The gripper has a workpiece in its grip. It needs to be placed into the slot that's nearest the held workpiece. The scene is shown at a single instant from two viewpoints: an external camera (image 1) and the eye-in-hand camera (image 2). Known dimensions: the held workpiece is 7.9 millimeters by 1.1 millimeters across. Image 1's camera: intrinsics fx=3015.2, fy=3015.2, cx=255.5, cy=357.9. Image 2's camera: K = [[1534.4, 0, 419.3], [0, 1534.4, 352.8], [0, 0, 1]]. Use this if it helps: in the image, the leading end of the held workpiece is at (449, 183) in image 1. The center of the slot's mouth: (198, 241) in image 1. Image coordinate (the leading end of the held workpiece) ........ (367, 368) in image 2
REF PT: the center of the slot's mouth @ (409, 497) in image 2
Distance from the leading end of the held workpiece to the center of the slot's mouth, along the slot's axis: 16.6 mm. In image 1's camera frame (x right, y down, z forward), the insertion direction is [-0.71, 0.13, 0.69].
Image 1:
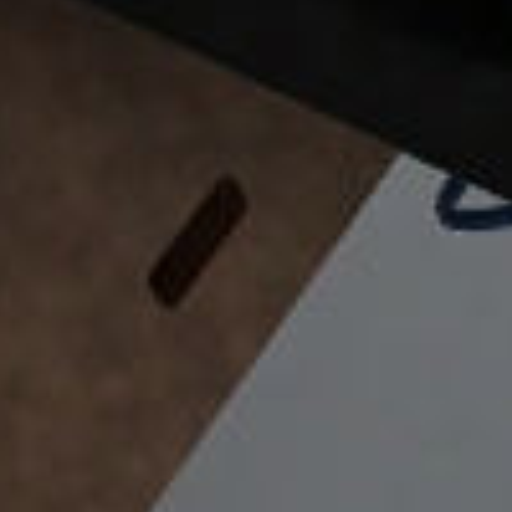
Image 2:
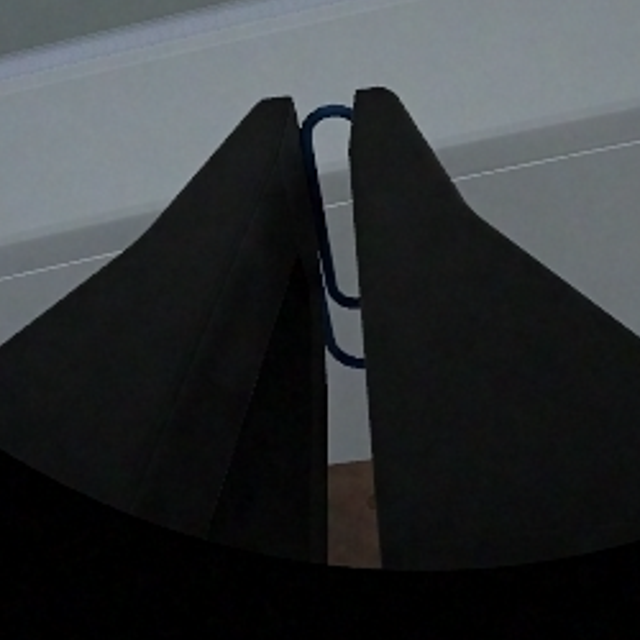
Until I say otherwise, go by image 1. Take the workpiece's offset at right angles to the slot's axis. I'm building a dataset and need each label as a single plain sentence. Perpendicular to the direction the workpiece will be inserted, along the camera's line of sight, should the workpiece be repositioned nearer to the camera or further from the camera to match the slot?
It should be repositioned nearer to the camera.

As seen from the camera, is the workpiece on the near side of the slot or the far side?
far
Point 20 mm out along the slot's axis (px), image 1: (495, 172)
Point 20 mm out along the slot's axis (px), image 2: (364, 341)
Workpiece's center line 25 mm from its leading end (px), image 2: (329, 136)
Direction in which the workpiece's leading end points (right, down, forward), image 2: [0.11, 0.81, 0.58]
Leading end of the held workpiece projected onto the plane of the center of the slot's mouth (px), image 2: (404, 495)
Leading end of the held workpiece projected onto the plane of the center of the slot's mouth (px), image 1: (207, 239)
